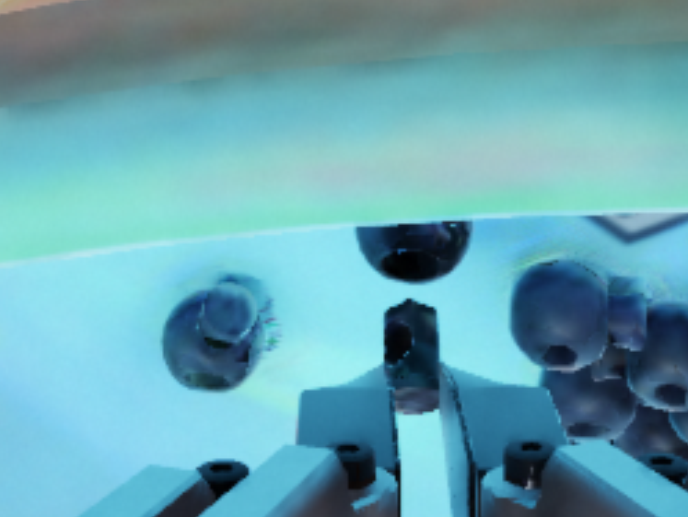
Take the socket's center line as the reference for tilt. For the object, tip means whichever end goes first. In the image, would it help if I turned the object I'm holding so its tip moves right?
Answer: Yes

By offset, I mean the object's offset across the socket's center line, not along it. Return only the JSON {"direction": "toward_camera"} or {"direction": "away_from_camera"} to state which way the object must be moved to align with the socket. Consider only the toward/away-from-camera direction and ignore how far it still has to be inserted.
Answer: {"direction": "toward_camera"}
